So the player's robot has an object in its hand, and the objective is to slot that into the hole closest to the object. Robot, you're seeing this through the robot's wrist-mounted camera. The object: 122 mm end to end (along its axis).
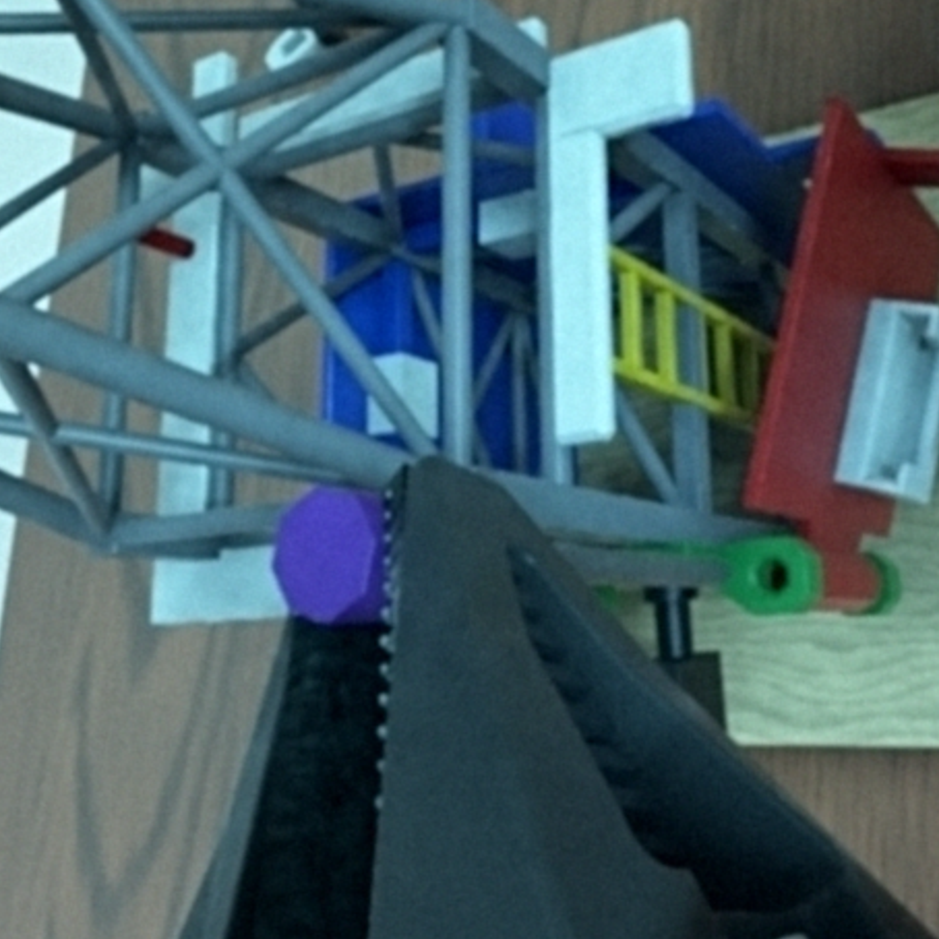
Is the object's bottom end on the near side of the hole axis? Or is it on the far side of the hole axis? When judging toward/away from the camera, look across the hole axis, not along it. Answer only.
Far side
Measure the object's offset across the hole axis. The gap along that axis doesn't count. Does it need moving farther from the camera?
No.
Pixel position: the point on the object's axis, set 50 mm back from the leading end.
(614, 567)
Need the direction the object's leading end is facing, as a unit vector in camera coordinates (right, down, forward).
[0.48, 0.15, 0.87]
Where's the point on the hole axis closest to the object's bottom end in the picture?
(765, 575)
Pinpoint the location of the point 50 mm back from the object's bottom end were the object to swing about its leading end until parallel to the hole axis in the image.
(612, 561)
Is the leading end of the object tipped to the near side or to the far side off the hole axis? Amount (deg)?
Far side, 1°
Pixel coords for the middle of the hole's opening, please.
(769, 575)
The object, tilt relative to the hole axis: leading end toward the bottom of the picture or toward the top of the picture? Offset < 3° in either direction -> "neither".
neither
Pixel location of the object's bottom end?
(727, 572)
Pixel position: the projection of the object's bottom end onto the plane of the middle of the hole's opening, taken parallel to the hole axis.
(731, 573)
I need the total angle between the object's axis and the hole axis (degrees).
1°
